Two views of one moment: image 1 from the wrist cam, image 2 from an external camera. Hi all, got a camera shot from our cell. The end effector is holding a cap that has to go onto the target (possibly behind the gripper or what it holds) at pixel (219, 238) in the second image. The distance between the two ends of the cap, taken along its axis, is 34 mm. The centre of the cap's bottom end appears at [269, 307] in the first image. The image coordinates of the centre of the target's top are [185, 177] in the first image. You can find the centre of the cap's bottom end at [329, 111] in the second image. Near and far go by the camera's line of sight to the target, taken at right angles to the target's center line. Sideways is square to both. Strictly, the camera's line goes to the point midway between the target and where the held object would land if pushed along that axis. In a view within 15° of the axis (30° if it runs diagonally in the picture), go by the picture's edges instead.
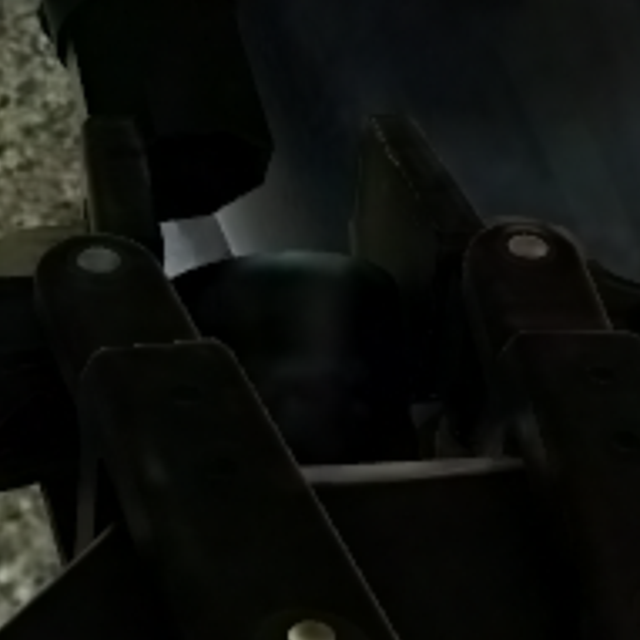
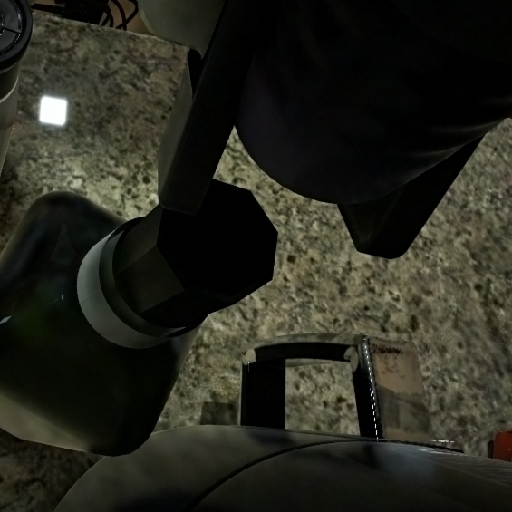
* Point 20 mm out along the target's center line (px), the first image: [218, 309]
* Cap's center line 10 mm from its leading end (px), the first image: [276, 387]
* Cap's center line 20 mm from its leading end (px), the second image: [409, 28]
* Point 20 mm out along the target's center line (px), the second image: [277, 201]
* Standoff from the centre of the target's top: 27 mm
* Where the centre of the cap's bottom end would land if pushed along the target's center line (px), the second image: [242, 179]
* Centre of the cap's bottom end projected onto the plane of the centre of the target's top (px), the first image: [217, 118]
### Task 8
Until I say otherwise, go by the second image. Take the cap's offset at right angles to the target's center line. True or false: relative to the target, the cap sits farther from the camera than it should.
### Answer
True
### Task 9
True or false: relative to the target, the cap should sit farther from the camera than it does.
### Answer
False
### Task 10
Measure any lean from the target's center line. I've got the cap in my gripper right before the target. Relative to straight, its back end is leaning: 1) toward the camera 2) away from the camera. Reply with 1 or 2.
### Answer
1
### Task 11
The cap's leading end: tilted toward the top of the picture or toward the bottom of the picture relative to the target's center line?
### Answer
Down
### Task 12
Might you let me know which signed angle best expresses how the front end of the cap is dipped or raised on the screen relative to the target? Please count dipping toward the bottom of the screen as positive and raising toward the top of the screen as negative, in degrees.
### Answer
+6°
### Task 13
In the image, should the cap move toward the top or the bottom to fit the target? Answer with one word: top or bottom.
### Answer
bottom
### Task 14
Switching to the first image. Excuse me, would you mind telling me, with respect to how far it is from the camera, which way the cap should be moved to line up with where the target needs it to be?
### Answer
Farther from the camera
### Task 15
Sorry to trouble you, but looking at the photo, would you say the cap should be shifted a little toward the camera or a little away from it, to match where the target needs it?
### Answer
away
